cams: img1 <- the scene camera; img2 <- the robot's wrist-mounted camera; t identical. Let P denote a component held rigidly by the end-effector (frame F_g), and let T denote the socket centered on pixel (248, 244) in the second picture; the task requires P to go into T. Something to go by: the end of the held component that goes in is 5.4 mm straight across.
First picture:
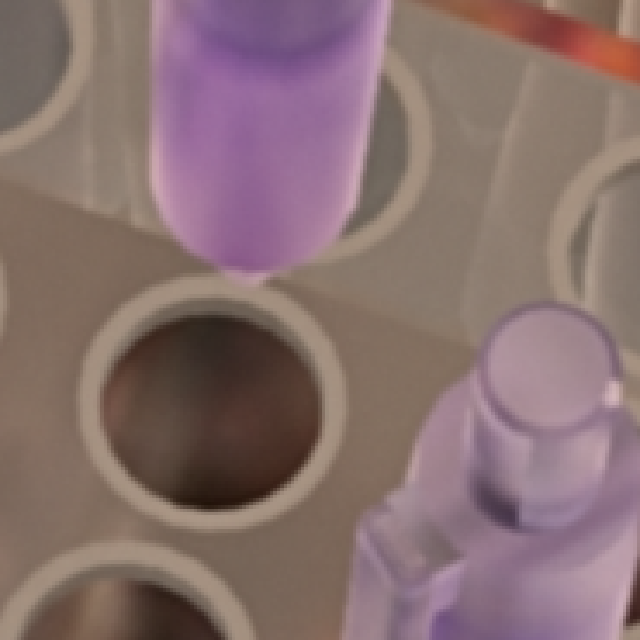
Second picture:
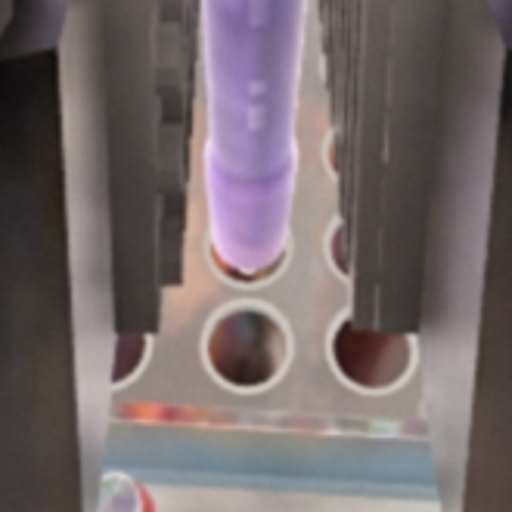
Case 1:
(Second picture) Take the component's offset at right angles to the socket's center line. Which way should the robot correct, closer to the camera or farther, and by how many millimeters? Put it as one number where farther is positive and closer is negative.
+5.5 mm
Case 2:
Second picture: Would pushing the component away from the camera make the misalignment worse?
No
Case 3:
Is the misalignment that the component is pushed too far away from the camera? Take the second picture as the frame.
No
